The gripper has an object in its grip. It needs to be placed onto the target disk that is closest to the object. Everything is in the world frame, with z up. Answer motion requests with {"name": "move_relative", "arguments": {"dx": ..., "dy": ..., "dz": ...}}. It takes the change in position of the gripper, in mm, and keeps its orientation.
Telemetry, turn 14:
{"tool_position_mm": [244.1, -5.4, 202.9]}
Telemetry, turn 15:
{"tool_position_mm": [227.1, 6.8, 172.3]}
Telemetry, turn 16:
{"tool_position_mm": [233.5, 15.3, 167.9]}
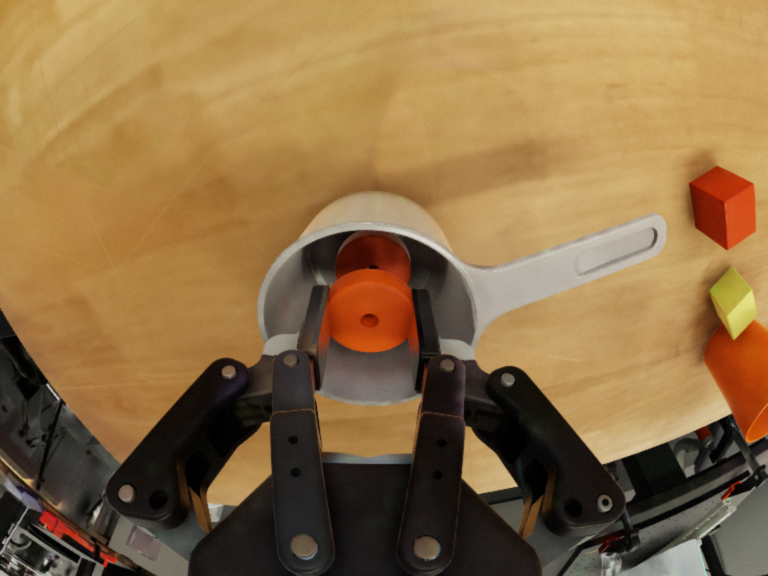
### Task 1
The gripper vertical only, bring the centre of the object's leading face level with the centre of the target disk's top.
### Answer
{"name": "move_relative", "arguments": {"dx": 0.0, "dy": 0.0, "dz": -28.7}}

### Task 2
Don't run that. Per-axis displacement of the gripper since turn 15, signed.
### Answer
[6.4, 8.5, -4.4]
